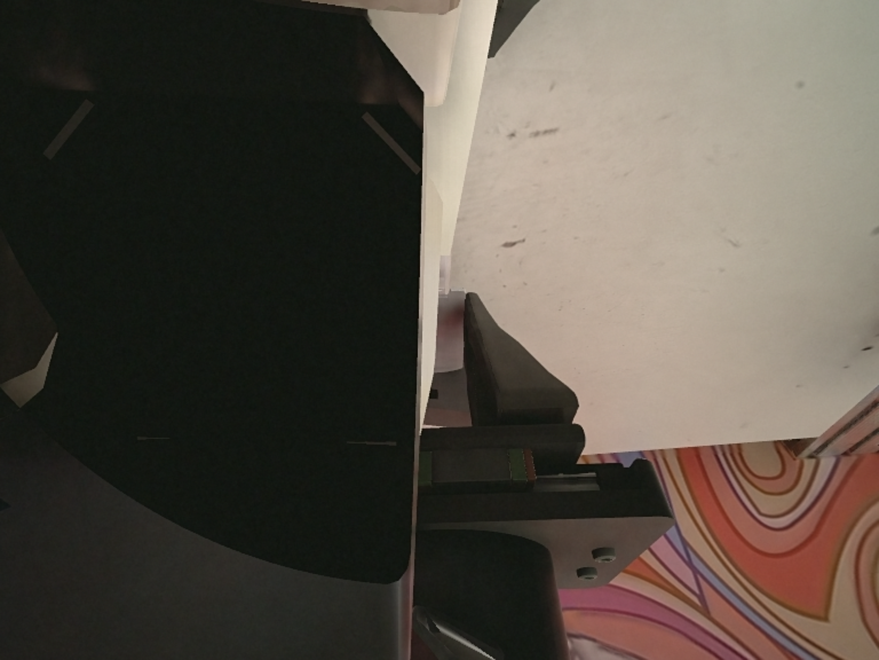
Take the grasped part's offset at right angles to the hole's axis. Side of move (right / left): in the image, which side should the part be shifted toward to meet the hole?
Left
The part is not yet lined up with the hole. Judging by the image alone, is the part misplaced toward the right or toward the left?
Toward the right
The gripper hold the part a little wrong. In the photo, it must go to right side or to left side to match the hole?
Left side
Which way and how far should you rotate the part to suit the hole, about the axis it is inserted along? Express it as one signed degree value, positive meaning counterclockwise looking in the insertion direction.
-8°
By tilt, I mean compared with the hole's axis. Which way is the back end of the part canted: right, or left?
It's canted left.
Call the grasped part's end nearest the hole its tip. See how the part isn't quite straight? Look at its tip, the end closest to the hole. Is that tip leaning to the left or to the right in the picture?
Right
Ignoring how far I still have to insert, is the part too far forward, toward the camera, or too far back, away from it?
It's too far back.
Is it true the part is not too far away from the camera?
No
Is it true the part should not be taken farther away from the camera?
Yes
